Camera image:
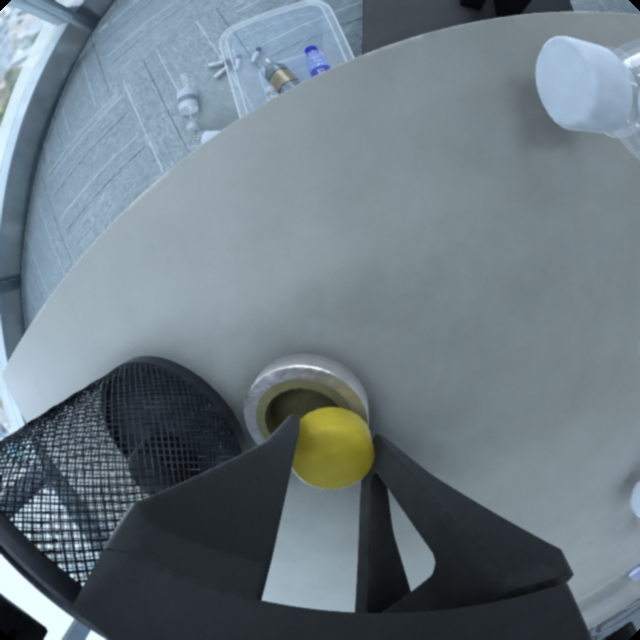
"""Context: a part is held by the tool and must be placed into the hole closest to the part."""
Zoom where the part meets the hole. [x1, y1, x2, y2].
[220, 300, 420, 500]
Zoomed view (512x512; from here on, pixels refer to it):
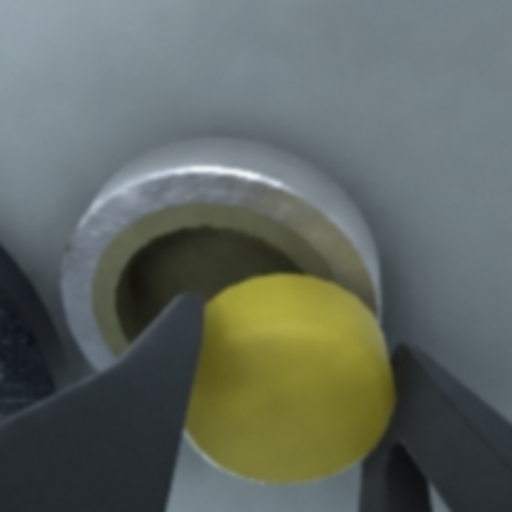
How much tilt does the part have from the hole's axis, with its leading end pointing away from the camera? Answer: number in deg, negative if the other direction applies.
4.3
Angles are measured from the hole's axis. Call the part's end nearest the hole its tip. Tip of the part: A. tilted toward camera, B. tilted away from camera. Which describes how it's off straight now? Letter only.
B
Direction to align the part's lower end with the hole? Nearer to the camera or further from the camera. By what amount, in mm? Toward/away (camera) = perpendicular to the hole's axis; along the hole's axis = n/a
nearer, 3.3 mm
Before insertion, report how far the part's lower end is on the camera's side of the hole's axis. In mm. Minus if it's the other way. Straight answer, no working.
-3.3
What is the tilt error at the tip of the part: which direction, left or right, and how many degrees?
Left, 4.7°
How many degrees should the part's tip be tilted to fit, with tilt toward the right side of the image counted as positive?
4.7°
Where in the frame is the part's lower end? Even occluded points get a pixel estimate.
(284, 360)
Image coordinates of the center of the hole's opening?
(215, 316)
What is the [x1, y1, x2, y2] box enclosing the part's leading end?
[183, 274, 385, 435]
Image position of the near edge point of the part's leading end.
(303, 275)
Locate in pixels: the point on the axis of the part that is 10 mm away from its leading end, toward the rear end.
(285, 403)
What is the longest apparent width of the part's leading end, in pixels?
202 px
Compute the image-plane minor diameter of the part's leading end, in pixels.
161 px
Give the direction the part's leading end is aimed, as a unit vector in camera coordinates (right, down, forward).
[0.02, -0.22, 0.98]
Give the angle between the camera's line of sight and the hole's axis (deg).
36.6°
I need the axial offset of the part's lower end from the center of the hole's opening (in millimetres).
3.1 mm
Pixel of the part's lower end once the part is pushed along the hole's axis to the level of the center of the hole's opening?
(286, 347)
